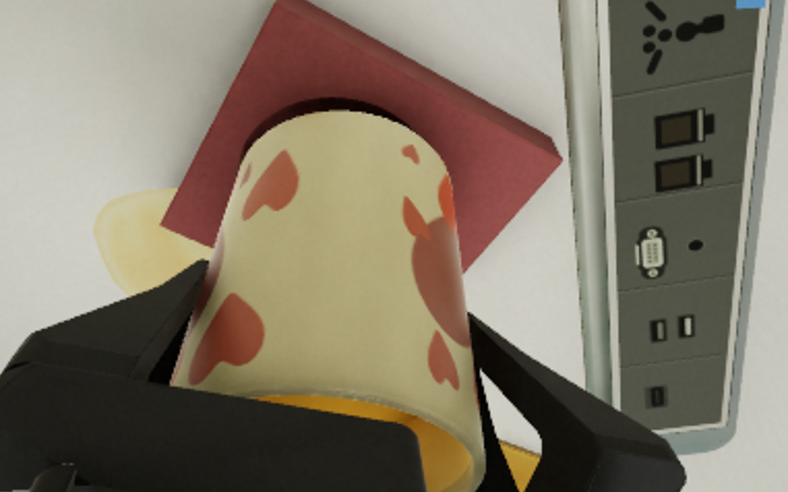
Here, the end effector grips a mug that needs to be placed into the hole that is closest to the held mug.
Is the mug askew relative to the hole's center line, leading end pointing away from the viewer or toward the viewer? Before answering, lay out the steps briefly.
Leading end at (345, 190)
50 mm back along its center line: (334, 305)
If it were straight, that would be at (335, 286)
The difference has a component of 21.0 px away from the viewer
At about 2.39 px/mm, that's 21.0 / 2.39 = 8.8 mm
Its back end leans asin(8.8 / 50) = 10° that way, so its leading end points toward the viewer
Final answer: Toward
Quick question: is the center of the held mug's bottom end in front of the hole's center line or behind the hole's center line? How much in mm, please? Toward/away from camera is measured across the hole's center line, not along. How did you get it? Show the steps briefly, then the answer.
Leading end at (345, 190), hole at (336, 186)
Gap along the axis ≈ 13.2 mm
Pushed straight in, it lands at (347, 171)
Its miss has a component of 17.0 px toward the viewer
Scale that way ≈ 2.06 px/mm
Offset = 17.0 / 2.06 = 8.3 mm
Final answer: In front, 8.3 mm
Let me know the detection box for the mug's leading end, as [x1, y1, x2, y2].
[242, 108, 448, 255]
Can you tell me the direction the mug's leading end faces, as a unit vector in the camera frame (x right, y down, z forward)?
[0.03, -0.62, 0.79]
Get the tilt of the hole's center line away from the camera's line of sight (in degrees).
35°
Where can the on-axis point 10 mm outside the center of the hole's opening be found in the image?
(334, 201)
